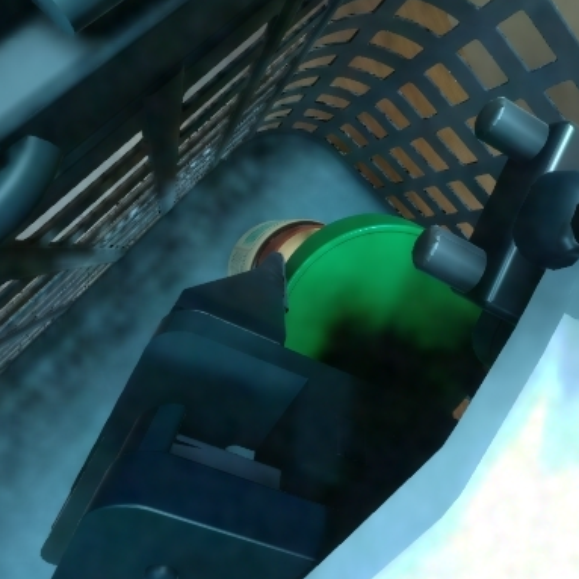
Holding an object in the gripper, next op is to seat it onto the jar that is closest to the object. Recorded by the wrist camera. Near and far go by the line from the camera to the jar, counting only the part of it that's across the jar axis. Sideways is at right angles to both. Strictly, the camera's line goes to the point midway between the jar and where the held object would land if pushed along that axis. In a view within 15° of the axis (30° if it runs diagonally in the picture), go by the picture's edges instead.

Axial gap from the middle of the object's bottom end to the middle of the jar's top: 86 mm
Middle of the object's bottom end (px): (370, 311)
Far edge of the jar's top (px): (366, 296)
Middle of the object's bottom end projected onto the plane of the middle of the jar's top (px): (290, 282)
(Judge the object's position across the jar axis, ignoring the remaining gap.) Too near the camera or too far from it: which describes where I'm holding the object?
Too near the camera.
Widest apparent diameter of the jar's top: 115 px
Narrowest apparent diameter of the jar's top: 102 px
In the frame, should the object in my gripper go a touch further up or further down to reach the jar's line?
up
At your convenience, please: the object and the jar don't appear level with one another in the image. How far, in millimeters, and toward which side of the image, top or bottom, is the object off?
Toward the bottom, 5 mm
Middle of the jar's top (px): (319, 281)
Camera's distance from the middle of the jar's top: 23.2 cm
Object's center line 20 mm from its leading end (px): (385, 335)
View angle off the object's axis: 23.1°
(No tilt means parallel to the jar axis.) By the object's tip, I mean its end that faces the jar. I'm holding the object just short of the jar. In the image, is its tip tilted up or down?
Up
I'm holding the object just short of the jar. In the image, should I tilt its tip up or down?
Down
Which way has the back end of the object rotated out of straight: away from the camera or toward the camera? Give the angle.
Toward the camera, 12.3°
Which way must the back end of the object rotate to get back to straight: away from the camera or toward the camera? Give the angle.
Away from the camera, 12.3°
